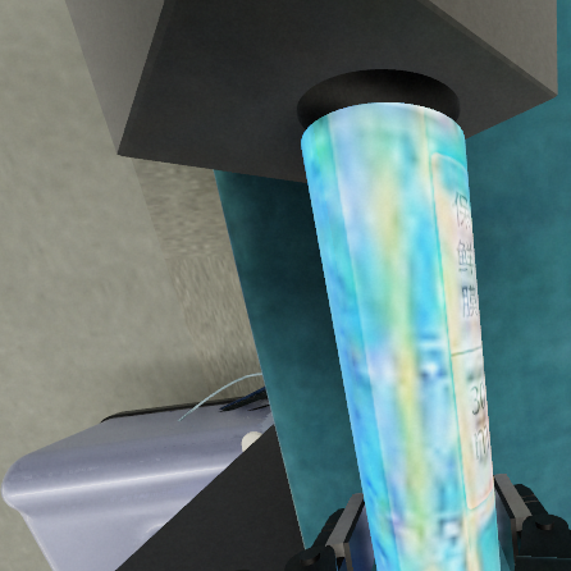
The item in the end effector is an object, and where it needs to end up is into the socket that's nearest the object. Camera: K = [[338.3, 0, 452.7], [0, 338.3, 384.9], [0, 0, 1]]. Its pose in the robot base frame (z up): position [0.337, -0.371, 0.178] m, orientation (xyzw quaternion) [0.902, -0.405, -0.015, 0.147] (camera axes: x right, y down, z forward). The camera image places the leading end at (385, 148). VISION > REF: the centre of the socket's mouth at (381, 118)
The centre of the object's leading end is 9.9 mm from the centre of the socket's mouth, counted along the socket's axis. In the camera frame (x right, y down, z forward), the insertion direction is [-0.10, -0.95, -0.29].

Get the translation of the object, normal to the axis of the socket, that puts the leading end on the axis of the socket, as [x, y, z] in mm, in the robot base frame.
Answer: [-0.2, 0.2, -5.8]
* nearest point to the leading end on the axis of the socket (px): (386, 156)
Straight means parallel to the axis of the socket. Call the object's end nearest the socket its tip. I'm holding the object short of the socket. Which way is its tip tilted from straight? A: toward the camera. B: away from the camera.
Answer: B
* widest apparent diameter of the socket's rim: 164 px
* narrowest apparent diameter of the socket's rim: 80 px
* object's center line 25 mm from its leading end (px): (397, 239)
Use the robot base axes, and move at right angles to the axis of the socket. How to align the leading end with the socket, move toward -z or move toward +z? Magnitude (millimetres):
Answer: 5.8 mm -z
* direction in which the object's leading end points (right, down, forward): [-0.10, -0.97, -0.21]
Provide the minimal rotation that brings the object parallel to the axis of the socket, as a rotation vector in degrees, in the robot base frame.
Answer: [3, -3, 0]
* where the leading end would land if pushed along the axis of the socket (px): (380, 108)
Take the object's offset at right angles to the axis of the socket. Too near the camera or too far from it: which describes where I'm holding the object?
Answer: Too near the camera.
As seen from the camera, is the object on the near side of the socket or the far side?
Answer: near
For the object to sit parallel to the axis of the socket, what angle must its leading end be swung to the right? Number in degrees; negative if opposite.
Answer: -1
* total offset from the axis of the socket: 5.8 mm
